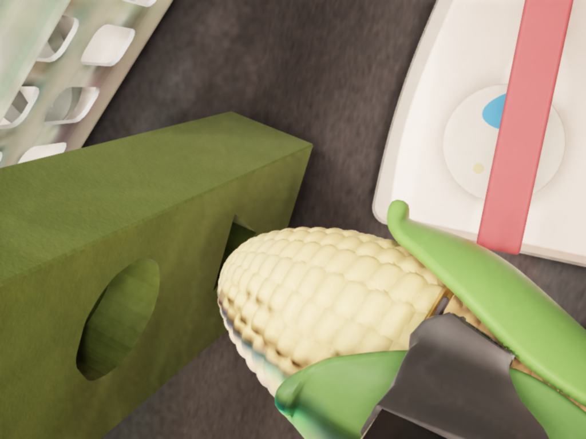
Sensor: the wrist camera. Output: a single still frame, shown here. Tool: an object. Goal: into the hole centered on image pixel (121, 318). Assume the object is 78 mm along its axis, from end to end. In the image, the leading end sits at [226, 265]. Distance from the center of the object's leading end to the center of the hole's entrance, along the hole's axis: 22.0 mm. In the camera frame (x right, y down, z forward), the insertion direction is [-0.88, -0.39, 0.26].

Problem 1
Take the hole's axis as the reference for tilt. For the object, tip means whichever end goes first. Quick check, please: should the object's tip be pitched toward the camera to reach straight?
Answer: Yes
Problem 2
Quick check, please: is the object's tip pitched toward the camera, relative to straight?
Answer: No
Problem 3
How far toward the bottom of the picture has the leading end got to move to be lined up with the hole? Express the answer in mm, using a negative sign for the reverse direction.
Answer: +19.7
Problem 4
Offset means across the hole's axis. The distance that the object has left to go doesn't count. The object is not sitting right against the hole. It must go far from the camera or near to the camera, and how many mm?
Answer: Far from the camera, by 16.2 mm.
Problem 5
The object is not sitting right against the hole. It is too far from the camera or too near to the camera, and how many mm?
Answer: Too near to the camera, by 16.2 mm.
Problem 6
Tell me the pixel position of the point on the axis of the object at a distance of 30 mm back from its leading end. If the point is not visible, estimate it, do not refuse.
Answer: [359, 336]
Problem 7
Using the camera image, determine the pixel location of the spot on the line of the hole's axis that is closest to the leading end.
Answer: [204, 361]
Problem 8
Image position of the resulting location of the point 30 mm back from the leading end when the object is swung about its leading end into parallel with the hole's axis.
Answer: [364, 329]
